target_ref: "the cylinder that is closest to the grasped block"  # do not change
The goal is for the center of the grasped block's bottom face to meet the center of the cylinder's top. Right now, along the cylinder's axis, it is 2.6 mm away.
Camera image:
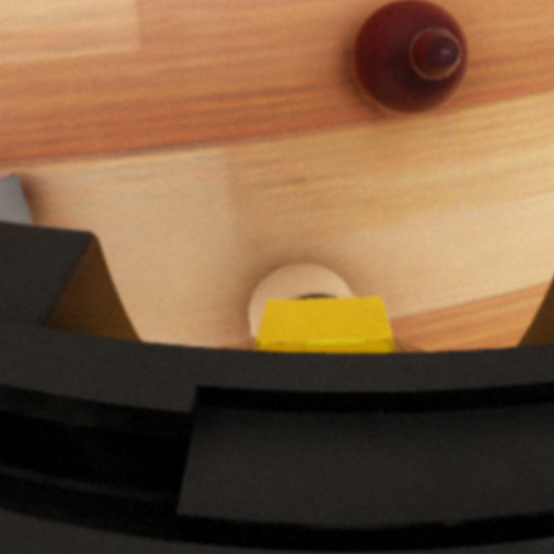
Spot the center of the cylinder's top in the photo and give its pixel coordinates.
(315, 347)
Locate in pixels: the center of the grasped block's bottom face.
(325, 351)
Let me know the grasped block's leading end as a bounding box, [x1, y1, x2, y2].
[265, 295, 383, 402]
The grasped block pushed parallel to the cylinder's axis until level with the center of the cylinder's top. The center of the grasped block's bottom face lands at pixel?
(324, 347)
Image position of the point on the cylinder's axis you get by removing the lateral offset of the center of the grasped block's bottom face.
(316, 351)
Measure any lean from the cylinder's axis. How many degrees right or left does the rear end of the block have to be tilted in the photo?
8° right.
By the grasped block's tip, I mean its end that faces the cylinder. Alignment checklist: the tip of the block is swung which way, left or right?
right
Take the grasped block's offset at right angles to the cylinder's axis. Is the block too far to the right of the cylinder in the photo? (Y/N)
Y
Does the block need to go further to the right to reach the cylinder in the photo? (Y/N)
N
